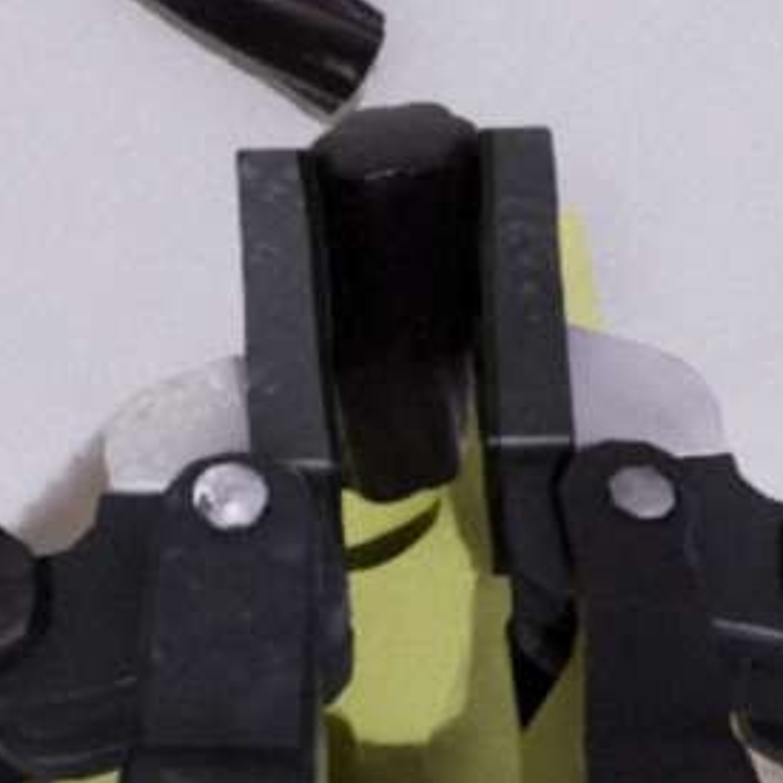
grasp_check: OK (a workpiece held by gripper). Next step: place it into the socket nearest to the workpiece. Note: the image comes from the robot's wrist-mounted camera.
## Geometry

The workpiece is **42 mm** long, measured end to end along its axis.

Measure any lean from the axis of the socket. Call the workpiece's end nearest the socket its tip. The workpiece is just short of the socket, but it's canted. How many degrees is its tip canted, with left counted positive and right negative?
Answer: +12°

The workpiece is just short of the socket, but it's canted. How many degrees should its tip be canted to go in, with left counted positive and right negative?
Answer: -12°

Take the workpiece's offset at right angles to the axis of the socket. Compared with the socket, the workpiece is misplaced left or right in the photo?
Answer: Right

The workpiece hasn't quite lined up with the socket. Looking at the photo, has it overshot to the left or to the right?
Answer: It has overshot to the right.
